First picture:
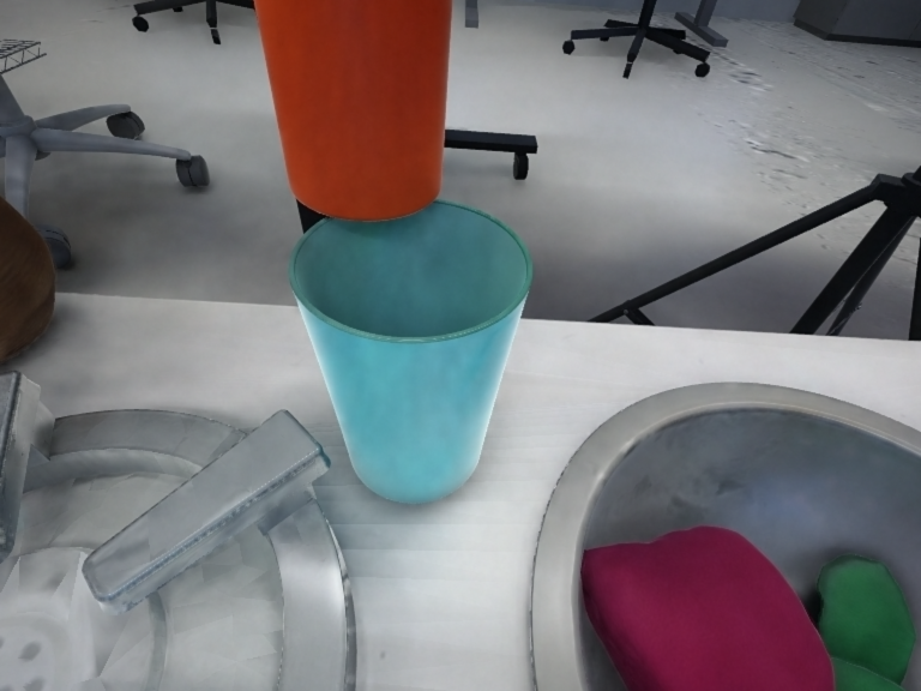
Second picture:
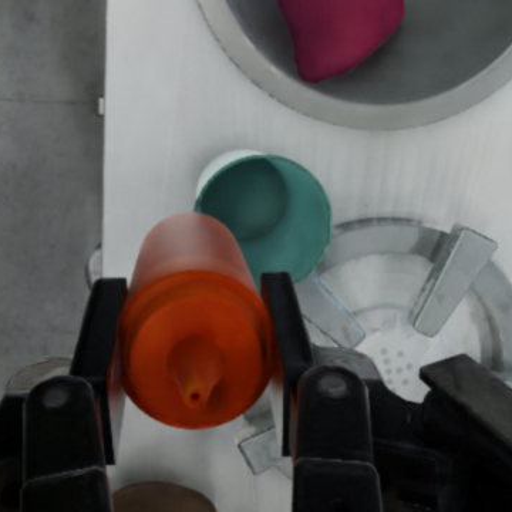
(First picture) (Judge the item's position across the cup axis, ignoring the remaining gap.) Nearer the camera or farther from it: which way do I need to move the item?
Nearer the camera.

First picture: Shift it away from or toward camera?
Toward

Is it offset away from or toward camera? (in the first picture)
Away

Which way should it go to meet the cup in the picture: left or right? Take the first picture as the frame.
Right

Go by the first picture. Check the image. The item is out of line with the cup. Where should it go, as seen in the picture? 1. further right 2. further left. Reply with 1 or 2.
1
